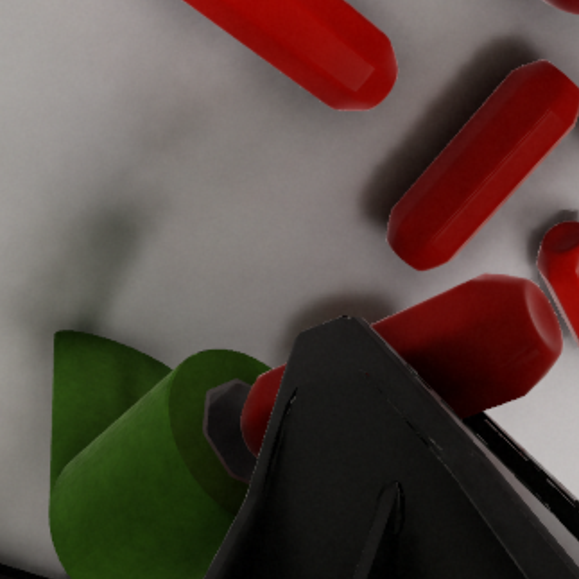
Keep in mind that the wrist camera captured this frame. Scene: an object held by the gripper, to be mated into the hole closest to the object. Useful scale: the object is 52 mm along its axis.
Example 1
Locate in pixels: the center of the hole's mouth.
(253, 433)
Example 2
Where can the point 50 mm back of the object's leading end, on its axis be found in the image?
(530, 322)
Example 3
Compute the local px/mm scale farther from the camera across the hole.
4.1
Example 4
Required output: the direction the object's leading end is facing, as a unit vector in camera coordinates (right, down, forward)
[-0.79, 0.39, 0.48]
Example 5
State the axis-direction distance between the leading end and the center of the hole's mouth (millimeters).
2 mm
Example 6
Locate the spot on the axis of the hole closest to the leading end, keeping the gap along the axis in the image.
(260, 428)
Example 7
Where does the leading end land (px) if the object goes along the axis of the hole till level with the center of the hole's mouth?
(256, 436)
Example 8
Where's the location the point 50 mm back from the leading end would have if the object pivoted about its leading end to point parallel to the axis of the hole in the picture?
(493, 255)
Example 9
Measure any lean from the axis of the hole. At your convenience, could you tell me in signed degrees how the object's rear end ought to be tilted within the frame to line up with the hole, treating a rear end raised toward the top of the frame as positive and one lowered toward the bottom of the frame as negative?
+12°
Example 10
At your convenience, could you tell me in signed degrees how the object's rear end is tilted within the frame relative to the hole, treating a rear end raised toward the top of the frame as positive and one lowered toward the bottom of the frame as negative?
-12°
